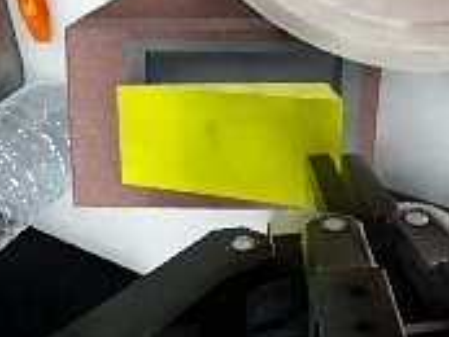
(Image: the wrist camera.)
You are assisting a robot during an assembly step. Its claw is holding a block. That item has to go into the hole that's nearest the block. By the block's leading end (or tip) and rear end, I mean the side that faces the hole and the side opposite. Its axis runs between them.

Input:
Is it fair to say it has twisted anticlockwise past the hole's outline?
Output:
Yes
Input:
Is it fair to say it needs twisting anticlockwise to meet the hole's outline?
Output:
No
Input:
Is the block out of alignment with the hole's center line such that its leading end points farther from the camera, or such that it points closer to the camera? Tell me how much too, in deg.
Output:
4 deg farther
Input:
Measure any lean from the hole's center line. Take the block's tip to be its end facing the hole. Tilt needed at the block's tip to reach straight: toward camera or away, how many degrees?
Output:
Toward, 4°
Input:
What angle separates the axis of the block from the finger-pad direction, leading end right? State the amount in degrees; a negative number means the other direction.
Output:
+1
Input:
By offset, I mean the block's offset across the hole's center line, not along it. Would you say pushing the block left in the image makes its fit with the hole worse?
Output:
Yes
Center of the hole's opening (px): (244, 103)
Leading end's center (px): (222, 133)
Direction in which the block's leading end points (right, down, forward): [0.00, -0.25, 0.97]
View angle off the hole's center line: 15 deg
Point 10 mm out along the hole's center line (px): (246, 111)
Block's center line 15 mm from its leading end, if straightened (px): (224, 150)
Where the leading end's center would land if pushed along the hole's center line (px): (220, 105)
